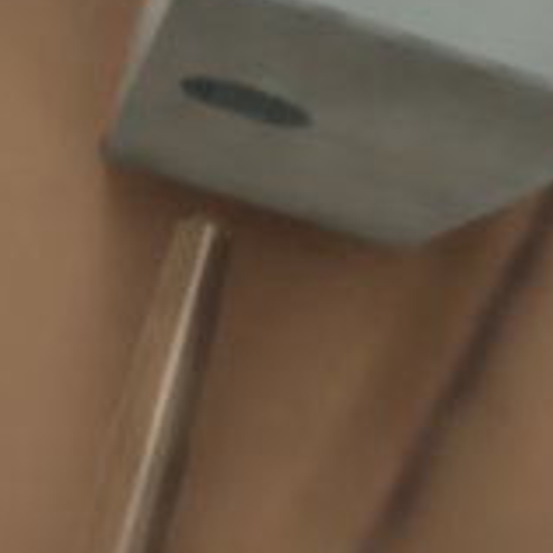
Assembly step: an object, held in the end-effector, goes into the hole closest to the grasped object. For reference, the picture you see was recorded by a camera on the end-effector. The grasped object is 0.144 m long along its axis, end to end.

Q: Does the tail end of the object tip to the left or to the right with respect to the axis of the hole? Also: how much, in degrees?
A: Right, 1°

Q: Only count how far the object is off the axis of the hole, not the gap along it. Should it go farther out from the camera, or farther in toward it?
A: Farther in toward the camera, 4.4 mm.

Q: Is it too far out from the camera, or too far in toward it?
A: Too far out from the camera, 4.4 mm.
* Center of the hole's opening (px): (248, 103)
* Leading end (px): (211, 217)
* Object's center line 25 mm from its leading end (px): (143, 475)
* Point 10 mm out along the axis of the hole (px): (218, 206)
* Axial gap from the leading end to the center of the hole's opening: 10.5 mm
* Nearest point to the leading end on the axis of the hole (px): (216, 211)
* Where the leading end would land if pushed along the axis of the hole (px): (241, 111)
